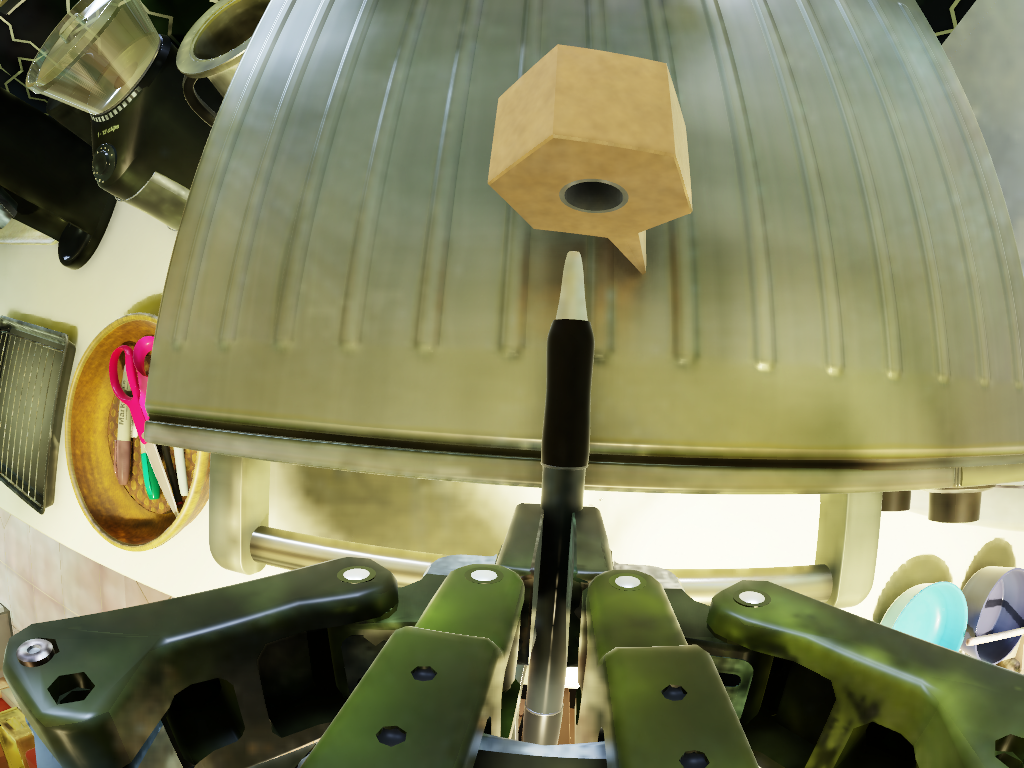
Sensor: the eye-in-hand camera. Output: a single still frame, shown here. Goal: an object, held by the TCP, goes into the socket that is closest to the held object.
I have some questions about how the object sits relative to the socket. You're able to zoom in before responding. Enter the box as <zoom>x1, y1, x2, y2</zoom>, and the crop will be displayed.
<zoom>430, 120, 730, 420</zoom>
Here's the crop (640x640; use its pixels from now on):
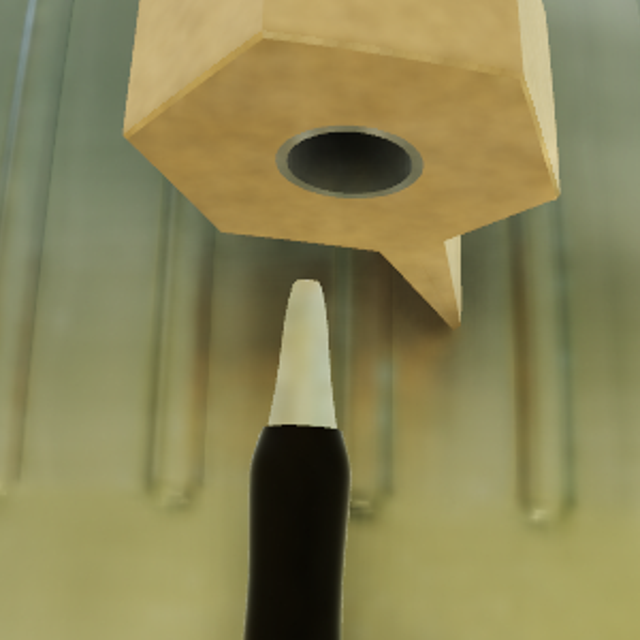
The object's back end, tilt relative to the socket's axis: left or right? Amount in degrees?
right, 0.9 degrees
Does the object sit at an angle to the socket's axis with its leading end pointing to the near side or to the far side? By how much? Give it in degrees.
near side, 8.9 degrees
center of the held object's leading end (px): (307, 282)
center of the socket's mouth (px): (349, 164)
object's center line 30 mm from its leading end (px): (296, 561)
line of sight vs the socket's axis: 59.9 degrees
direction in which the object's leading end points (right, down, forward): [0.05, -1.00, -0.02]
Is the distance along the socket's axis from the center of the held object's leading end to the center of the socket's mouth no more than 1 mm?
no
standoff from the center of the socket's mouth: 15.2 mm
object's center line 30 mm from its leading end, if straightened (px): (290, 558)
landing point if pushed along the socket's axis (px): (312, 160)
